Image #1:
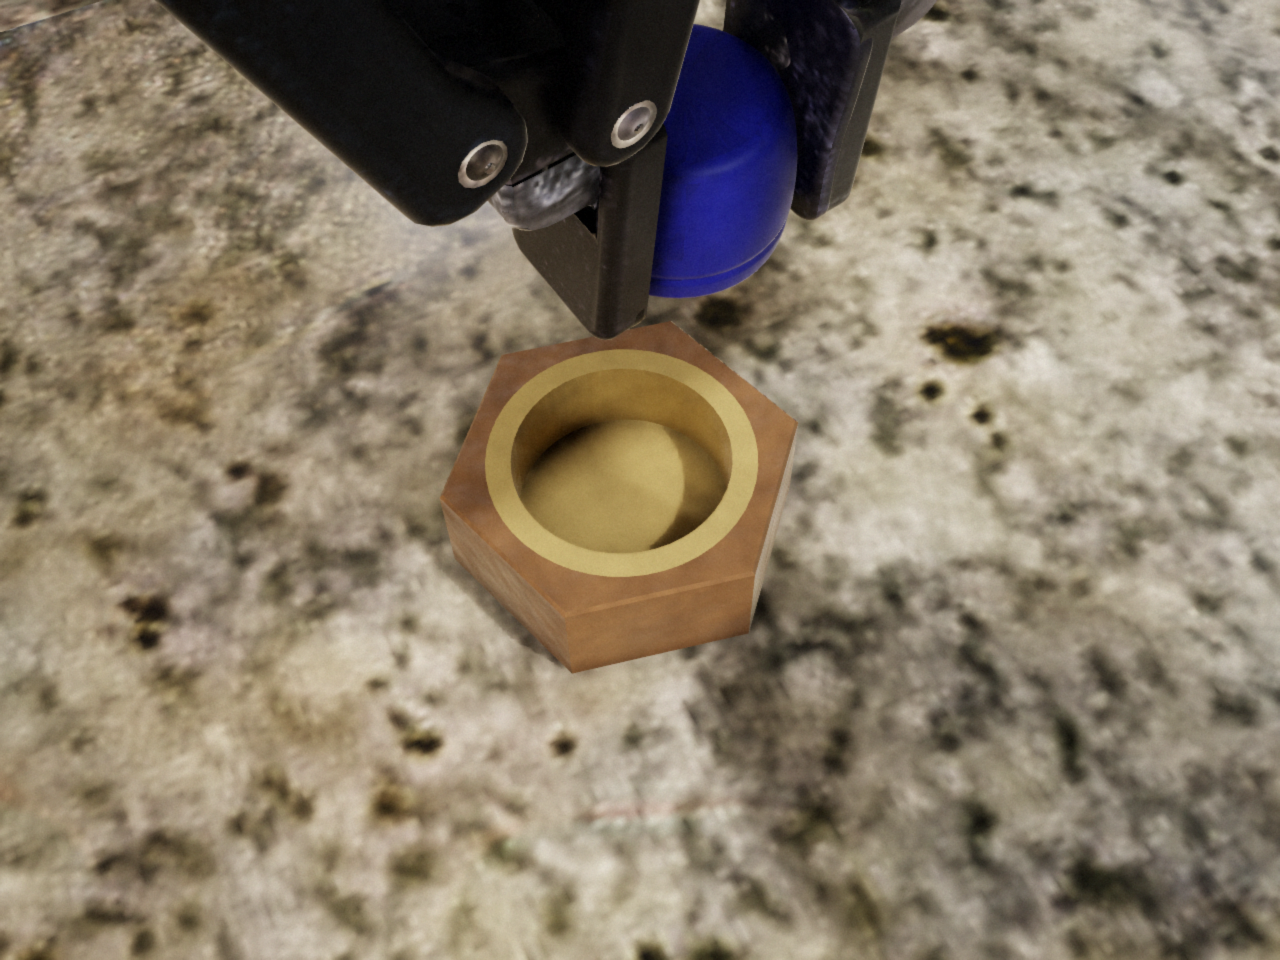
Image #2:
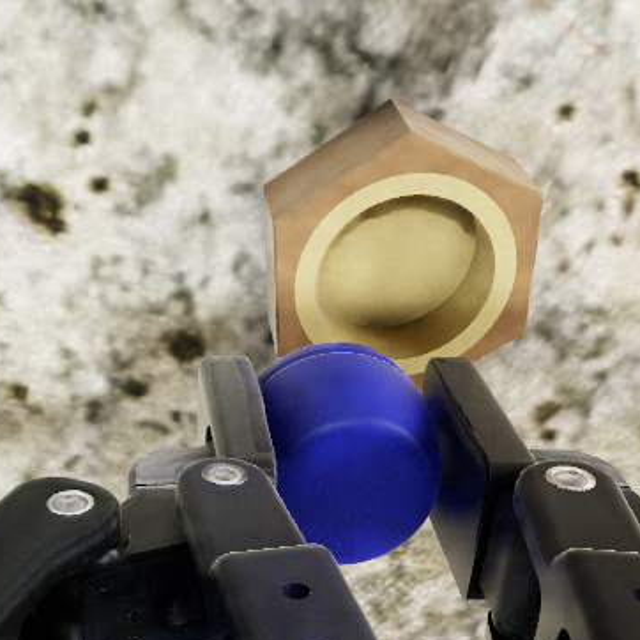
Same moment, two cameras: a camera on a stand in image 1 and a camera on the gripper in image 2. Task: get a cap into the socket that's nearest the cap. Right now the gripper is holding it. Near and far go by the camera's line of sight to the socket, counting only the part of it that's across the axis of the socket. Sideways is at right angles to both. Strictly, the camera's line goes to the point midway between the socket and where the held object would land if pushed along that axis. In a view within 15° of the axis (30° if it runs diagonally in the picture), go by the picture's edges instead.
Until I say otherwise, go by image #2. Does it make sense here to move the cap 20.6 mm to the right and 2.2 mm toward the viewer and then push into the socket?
No. Tilt the cap's rear end 4° away from the viewer, pivoting on its leading end. Then make that move, and push it straight in.

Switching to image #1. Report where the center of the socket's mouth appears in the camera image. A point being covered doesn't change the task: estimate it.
(621, 457)

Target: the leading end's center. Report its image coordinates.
(673, 215)

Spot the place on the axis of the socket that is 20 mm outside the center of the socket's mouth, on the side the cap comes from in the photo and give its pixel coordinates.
(617, 375)

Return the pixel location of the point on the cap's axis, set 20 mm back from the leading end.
(682, 110)

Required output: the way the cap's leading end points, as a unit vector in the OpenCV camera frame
[-0.04, 0.49, 0.87]

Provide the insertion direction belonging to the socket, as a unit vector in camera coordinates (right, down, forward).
[0.02, 0.54, 0.84]

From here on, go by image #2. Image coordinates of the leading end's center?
(326, 421)

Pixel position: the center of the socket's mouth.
(404, 281)

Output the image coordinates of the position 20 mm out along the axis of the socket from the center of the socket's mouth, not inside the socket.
(429, 333)

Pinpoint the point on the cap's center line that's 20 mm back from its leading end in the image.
(346, 485)

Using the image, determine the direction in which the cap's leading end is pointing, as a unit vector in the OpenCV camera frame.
[-0.01, -0.55, 0.84]

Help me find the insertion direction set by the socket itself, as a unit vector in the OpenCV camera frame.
[-0.01, -0.61, 0.79]

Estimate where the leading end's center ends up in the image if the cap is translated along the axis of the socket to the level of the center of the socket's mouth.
(302, 332)

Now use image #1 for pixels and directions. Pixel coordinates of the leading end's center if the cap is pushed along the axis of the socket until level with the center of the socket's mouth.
(672, 354)
